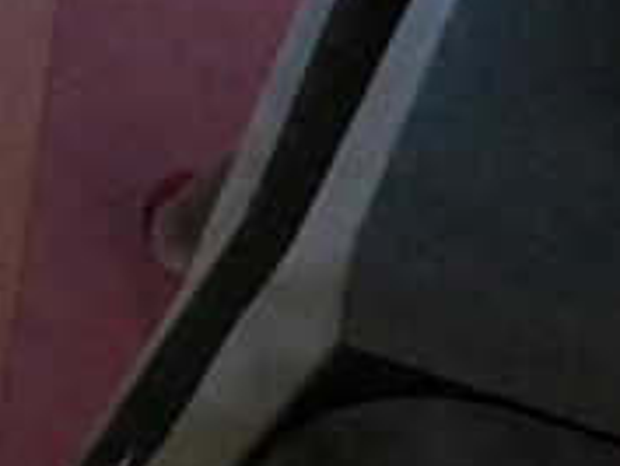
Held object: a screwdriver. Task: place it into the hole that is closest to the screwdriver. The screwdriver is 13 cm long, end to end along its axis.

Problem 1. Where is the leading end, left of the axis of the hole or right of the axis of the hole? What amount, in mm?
1.5 mm left
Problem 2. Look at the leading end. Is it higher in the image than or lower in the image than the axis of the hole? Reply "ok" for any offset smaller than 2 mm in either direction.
lower
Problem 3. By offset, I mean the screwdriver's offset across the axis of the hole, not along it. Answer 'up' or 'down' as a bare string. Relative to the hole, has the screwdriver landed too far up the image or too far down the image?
down
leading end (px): (181, 241)
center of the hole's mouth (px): (193, 220)
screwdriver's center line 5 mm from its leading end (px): (203, 223)
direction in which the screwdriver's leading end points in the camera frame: [-0.45, 0.48, 0.75]
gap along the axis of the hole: 1.9 mm
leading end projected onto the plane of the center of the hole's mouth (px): (173, 247)
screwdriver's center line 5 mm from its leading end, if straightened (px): (204, 224)
